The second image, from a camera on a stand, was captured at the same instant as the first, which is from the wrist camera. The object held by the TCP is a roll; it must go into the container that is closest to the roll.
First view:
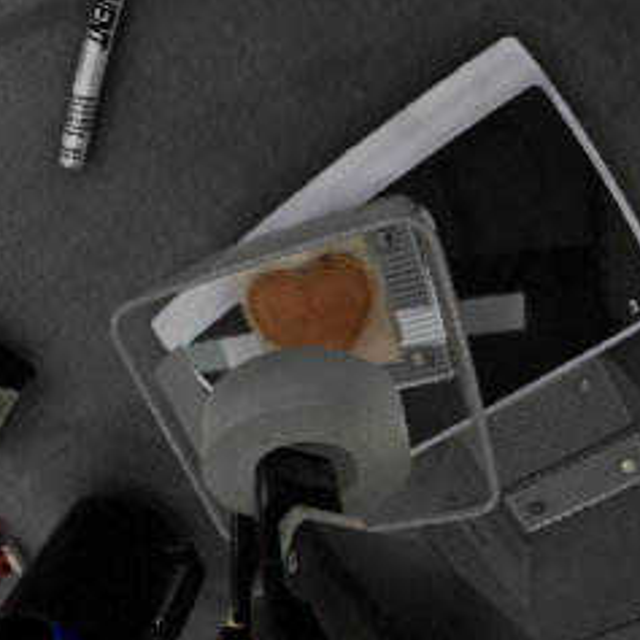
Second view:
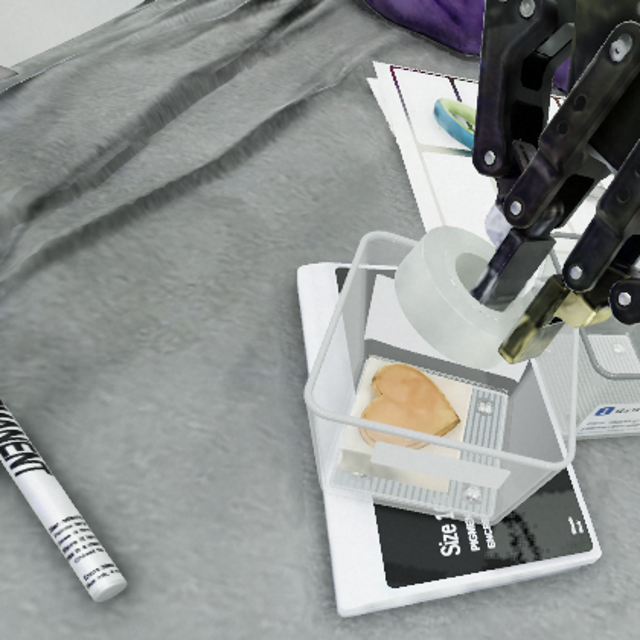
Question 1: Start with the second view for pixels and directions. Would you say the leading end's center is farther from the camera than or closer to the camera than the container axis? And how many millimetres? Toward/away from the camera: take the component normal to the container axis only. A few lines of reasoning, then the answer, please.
The second view: leading end at x=455, y=311, container at x=464, y=340
The first view: leading end at x=303, y=416, container at x=309, y=414
Let g be the gap along the axis, d the offset away from the second view's camera, and s the offset to the right in the second view
s ≈ -6.8 mm
In the second view it looks 9.3 mm out along the axis: 0.68 g + 0.74 d + 0.01 s = 9.3
In the first view it looks 1.0 mm out along the axis: 0.57 g - 0.39 d + 0.73 s = 1.0
Solving: g = 11.7 mm, d = 1.9 mm
So: farther, 1.9 mm
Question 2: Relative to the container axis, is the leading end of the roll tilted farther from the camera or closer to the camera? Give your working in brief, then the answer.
Leading end at x=455, y=311
10 mm back along its center line: x=471, y=296
If it were straight, that would be at x=462, y=294
The difference has a component of 2.6 px farther from the camera
At about 1.82 px/mm, that's 2.6 / 1.82 = 1.4 mm
Its back end leans asin(1.4 / 10) = 8° that way, so its leading end points closer to the camera
So: closer
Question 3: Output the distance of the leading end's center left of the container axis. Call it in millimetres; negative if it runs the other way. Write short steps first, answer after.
Leading end at x=455, y=311, container at x=464, y=340
Gap along the axis ≈ 11.8 mm
Pushed straight in, it lands at x=449, y=331
Its miss has a component of 17.4 px left
Scale that way ≈ 2.54 px/mm
Offset = 17.4 / 2.54 = 6.9 mm
So: 6.9
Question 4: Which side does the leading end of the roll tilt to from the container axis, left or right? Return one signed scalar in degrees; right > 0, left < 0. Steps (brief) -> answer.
Leading end at x=455, y=311
10 mm back along its center line: x=471, y=296
If it were straight, that would be at x=462, y=294
The difference has a component of 9.3 px right
At about 2.7 px/mm, that's 9.3 / 2.7 = 3.4 mm
Its back end leans asin(3.4 / 10) = 20° that way, so its leading end points left
So: -20
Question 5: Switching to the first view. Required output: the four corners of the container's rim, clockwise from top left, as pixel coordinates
x=106, y=318, x=423, y=217, x=496, y=510, x=232, y=547
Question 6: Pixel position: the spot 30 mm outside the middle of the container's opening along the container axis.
x=289, y=477
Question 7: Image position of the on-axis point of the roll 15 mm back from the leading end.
x=306, y=461
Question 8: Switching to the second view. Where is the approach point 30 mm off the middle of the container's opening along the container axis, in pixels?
x=483, y=289
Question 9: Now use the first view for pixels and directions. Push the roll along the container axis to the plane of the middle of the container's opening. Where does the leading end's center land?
x=310, y=394
